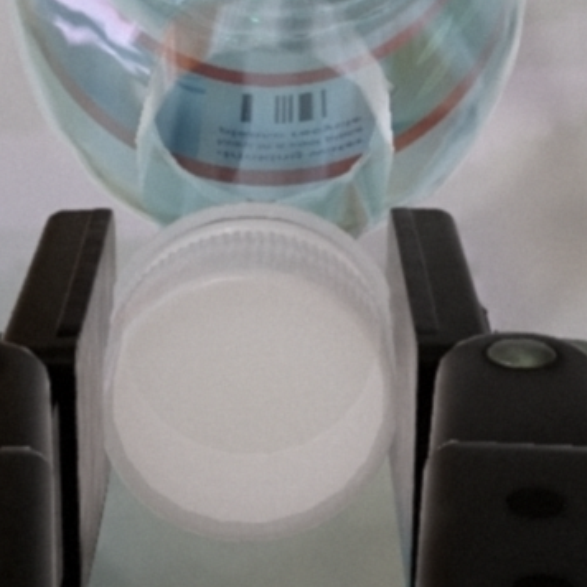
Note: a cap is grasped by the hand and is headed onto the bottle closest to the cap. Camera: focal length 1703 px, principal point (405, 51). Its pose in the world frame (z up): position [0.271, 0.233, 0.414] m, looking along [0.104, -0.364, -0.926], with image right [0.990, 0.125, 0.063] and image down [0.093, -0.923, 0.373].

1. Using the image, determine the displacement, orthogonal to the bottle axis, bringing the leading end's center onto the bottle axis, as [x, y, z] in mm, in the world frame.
[-0.4, 16.1, 0.0]
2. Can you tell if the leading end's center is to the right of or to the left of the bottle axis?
left
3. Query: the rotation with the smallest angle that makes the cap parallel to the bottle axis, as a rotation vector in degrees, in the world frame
[7, 1, 0]
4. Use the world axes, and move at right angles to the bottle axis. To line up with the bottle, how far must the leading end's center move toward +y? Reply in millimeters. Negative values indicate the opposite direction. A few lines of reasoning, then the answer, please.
Move to the right ≈ 0.6 mm, along [1.00, 0.06, 0.00]
Move further from the camera ≈ -16.1 mm, along [0.06, -1.00, 0.00]
y: 0.6 × 0.06 + -16.1 × -1.0 = 16.1 mm
Answer: 16.1
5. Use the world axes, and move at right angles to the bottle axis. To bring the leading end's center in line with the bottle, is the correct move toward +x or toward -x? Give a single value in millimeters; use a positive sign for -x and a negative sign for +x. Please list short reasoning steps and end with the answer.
Move to the right ≈ 0.6 mm, along [1.00, 0.06, 0.00]
Move further from the camera ≈ -16.1 mm, along [0.06, -1.00, 0.00]
x: 0.6 × 1.0 + -16.1 × 0.06 = -0.4 mm
Answer: 0.4
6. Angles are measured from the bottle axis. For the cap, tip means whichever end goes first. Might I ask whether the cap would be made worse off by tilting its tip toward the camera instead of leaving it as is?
No
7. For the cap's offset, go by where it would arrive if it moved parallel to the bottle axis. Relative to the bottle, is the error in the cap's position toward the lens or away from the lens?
Away from the lens
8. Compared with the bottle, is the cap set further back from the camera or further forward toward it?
Further back
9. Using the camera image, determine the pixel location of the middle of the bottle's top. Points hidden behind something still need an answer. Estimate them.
(264, 167)
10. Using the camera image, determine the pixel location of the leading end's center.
(251, 340)
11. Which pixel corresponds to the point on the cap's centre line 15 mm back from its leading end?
(248, 411)
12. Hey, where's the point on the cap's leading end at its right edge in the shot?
(399, 344)
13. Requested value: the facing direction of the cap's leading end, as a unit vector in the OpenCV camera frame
[-0.07, -0.25, 0.97]
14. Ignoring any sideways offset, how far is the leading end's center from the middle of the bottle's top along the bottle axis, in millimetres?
5.1 mm
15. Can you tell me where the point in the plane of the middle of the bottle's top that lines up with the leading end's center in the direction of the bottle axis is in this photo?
(252, 313)
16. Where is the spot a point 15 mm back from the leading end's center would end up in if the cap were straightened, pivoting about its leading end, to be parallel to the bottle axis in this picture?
(248, 431)
